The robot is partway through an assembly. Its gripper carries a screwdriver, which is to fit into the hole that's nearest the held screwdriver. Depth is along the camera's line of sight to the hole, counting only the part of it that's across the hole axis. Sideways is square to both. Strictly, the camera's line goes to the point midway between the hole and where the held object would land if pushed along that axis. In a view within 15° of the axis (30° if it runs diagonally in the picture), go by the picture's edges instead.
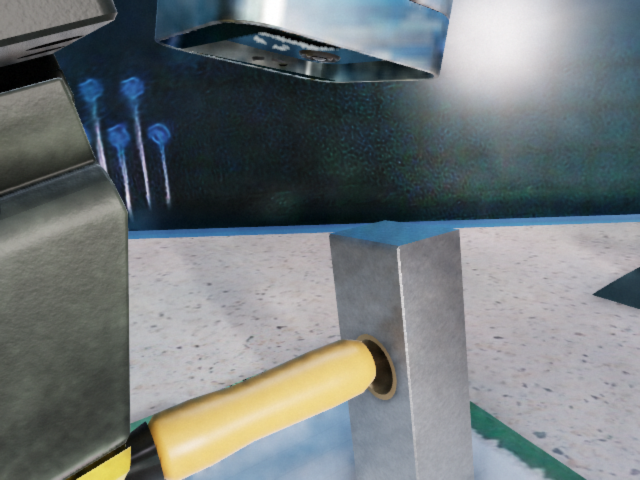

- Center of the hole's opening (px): (373, 366)
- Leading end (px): (365, 359)
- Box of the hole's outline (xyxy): [356, 339, 392, 394]
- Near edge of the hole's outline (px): (388, 361)
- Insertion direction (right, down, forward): [0.84, -0.20, 0.51]
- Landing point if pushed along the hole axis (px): (381, 352)
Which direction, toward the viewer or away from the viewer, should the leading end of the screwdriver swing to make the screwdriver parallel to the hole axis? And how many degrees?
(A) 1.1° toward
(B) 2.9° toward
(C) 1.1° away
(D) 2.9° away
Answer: D
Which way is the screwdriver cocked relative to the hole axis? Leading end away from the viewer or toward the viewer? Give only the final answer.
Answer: Toward
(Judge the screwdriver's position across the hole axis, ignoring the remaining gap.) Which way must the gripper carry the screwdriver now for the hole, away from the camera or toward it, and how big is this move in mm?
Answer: Away from the camera, 6 mm.
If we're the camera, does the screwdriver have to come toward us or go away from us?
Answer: away from us
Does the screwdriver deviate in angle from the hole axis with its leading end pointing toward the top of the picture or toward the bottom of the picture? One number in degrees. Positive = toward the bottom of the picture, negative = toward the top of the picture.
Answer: -1.0
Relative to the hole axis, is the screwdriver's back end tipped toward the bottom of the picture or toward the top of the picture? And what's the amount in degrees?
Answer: 1.0° down
